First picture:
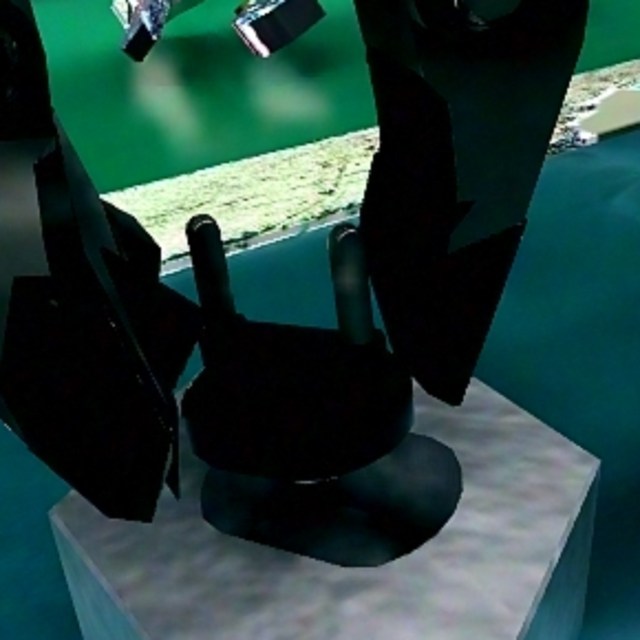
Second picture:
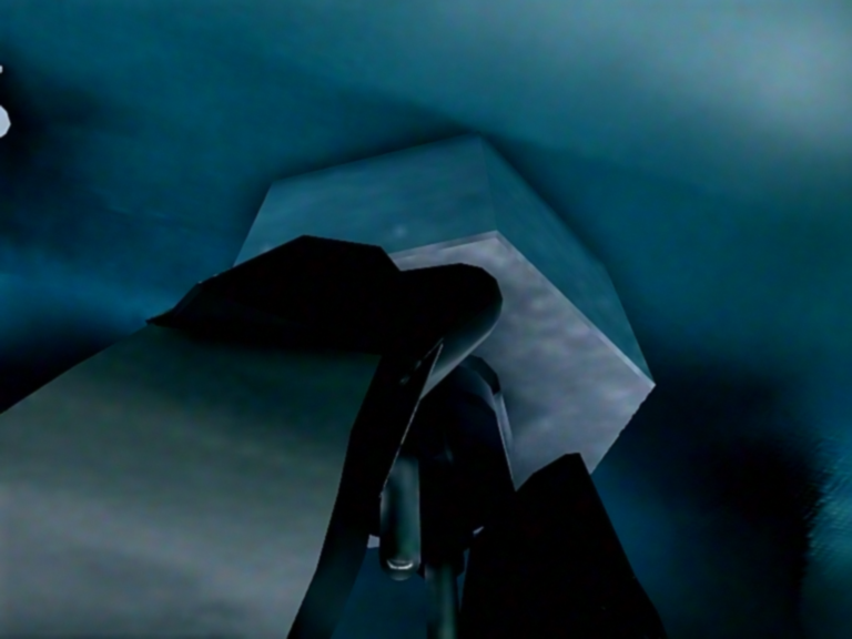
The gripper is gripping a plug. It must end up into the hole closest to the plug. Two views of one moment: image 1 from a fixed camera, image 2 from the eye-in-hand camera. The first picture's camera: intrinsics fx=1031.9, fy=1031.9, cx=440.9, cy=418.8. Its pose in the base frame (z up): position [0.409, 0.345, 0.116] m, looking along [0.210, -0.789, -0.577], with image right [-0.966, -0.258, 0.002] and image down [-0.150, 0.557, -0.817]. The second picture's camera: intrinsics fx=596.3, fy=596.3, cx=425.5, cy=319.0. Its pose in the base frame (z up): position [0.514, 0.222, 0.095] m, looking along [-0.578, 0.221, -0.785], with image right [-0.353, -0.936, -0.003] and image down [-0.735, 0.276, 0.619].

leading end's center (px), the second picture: [419, 439]
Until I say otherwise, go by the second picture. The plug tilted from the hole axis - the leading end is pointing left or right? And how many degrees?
left, 2 degrees
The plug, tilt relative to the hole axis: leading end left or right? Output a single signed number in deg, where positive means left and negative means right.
+2
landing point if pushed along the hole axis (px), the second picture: [420, 406]
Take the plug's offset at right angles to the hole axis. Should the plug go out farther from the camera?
Yes
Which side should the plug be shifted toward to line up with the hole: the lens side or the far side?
the far side
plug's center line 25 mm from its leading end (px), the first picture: [273, 244]
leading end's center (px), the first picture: [303, 429]
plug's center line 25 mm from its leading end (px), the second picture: [424, 603]
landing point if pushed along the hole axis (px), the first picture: [307, 467]
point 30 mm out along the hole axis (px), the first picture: [317, 274]
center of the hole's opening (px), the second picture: [418, 428]
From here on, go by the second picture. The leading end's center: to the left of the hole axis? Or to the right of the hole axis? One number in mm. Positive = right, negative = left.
+0.3
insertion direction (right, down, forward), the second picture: [0.00, -0.62, 0.79]
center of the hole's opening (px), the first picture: [333, 482]
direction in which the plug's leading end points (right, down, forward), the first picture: [0.07, 0.86, 0.50]
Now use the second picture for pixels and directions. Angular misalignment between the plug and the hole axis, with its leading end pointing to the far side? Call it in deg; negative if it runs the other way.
+7
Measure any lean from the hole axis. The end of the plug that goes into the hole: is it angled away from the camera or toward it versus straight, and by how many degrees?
Away from the camera, 7°
